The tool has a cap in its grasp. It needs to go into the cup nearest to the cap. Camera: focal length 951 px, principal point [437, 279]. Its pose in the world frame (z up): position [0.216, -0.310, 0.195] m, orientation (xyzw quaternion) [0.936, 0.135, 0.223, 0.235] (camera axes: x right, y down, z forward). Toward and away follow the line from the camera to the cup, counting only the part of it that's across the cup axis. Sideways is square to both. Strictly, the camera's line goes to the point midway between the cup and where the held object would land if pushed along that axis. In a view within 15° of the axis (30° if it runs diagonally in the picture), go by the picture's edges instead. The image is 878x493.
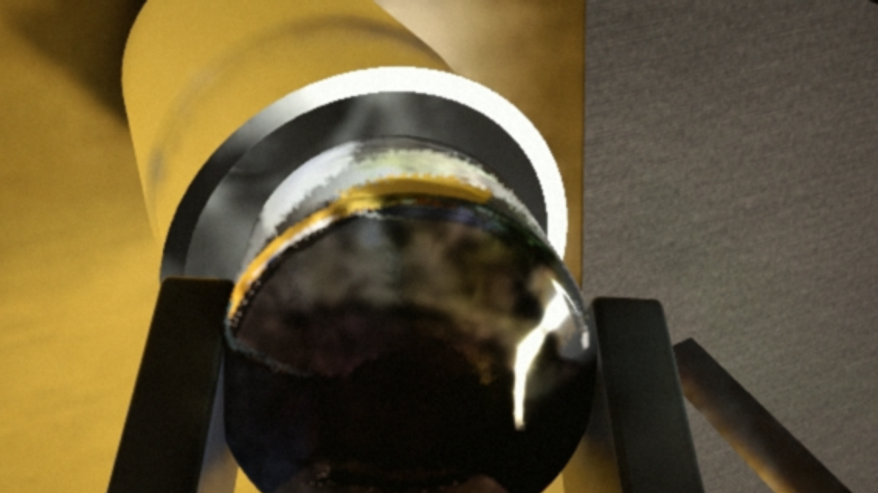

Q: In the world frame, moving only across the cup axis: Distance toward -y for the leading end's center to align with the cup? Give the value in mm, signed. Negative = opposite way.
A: 4
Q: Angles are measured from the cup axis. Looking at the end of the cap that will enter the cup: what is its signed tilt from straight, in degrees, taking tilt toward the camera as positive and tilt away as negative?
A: -18°
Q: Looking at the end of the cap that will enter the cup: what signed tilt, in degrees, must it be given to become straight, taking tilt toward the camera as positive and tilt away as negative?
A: 18°
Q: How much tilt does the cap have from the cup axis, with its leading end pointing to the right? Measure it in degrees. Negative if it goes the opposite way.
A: 8
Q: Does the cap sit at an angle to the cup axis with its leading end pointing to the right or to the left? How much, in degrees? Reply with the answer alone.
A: 8° right
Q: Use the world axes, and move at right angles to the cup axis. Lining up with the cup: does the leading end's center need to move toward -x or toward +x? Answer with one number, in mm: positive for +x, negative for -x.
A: 3
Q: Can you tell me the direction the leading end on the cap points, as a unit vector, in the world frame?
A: [0.32, -0.09, -0.94]
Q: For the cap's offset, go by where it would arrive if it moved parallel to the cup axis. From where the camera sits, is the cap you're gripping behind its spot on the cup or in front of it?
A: In front
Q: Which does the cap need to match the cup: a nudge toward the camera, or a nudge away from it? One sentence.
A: It needs a nudge away from the camera.
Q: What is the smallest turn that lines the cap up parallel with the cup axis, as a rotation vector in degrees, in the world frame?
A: [5, 19, 0]
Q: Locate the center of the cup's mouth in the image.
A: [375, 268]
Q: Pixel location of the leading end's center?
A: [395, 282]
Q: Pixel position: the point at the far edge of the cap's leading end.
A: [460, 400]
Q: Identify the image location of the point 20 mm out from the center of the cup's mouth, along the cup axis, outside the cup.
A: [425, 350]
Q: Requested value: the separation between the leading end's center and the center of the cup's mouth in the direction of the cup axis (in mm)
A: 12
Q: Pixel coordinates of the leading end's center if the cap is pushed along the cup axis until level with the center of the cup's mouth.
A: [367, 238]
